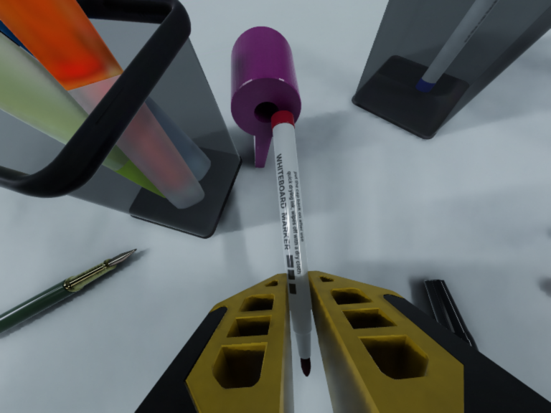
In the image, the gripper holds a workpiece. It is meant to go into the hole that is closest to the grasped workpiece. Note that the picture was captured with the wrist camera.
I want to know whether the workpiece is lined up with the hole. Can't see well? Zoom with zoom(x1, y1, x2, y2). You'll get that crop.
zoom(210, 80, 330, 200)
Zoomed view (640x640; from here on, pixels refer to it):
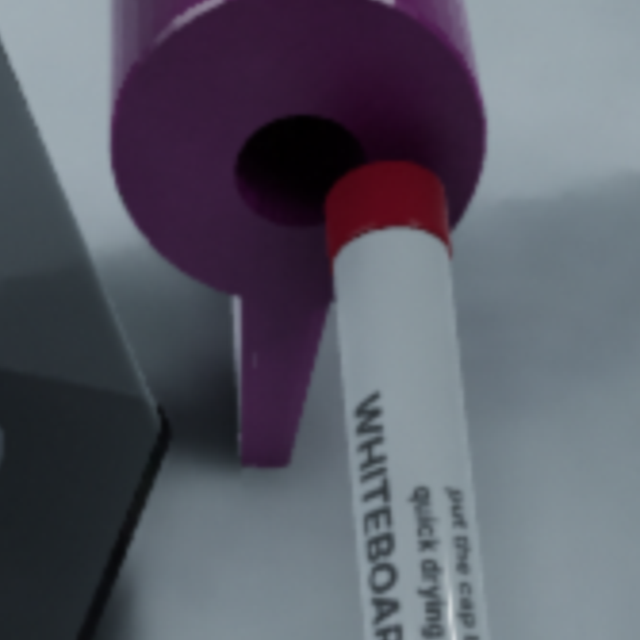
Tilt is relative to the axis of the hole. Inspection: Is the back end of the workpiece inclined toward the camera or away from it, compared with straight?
The back end is inclined 11° away from the camera.
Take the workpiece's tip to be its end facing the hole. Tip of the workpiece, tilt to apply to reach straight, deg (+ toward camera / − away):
-11°
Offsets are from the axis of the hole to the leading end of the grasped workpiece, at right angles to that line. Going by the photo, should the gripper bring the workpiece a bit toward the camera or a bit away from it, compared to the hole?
A bit toward the camera, 3.0 mm.
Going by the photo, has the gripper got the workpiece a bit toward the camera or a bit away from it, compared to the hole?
A bit away from the camera, 3.0 mm.
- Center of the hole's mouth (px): (301, 175)
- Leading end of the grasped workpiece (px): (384, 200)
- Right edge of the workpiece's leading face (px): (444, 193)
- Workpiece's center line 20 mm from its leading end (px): (400, 374)
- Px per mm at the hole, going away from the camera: 8.0
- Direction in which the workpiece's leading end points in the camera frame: [-0.08, -0.98, 0.15]
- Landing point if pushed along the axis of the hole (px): (382, 187)
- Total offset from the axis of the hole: 9.0 mm
